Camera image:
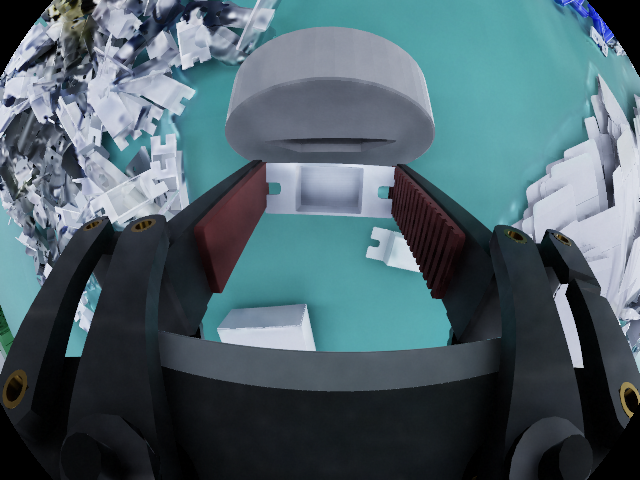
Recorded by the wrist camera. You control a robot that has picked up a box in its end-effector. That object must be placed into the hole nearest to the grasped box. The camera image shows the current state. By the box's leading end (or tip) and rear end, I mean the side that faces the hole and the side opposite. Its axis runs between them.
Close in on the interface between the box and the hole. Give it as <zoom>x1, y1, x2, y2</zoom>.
<zoom>180, 40, 430, 290</zoom>
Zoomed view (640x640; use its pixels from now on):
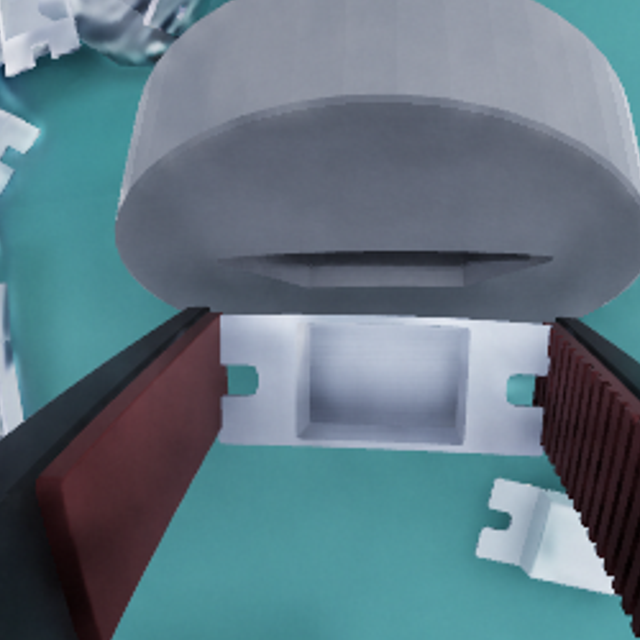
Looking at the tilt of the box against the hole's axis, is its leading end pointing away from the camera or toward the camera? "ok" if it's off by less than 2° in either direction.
Toward
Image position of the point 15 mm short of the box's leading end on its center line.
(382, 390)
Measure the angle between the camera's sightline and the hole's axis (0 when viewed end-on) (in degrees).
64
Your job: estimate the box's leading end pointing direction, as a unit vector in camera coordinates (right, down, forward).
[0.02, -0.93, -0.37]
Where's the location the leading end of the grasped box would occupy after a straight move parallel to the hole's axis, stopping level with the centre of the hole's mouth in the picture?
(384, 273)
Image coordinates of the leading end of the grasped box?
(384, 313)
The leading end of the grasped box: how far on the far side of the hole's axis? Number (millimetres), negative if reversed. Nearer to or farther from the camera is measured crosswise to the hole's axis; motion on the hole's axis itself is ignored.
+1.8
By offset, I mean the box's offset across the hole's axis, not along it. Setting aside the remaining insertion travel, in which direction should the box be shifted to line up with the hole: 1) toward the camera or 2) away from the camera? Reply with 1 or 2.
1
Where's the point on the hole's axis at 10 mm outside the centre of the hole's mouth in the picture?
(383, 317)
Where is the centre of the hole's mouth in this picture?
(384, 269)
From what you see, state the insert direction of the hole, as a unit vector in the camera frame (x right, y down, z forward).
[0.01, -1.00, 0.06]
